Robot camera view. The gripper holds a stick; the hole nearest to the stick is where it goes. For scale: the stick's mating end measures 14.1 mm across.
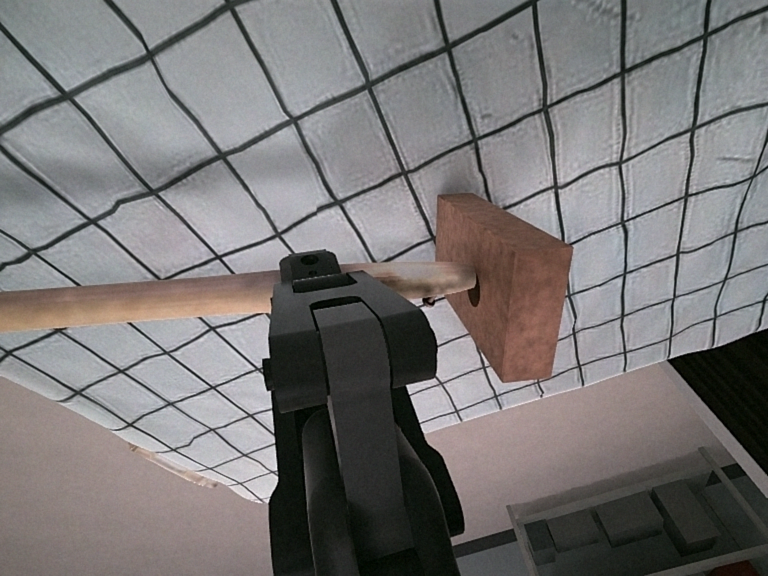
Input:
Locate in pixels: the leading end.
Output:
(472, 275)
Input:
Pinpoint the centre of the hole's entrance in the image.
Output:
(473, 288)
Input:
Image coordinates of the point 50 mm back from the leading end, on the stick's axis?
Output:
(356, 284)
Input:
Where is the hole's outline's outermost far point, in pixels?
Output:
(467, 288)
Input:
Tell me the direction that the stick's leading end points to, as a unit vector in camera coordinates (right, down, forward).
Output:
[0.99, -0.08, 0.11]
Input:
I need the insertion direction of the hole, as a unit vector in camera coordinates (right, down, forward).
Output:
[0.99, -0.08, 0.12]
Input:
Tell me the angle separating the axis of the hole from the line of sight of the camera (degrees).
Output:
71°
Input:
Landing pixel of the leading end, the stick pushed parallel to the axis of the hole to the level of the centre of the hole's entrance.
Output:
(476, 275)
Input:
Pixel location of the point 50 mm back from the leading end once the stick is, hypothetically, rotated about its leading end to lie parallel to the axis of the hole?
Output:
(356, 284)
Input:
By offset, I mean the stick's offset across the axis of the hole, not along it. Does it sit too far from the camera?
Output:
No.
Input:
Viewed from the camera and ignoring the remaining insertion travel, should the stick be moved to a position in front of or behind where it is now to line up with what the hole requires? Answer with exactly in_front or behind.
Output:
behind
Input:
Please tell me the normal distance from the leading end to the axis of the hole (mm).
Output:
7.3 mm
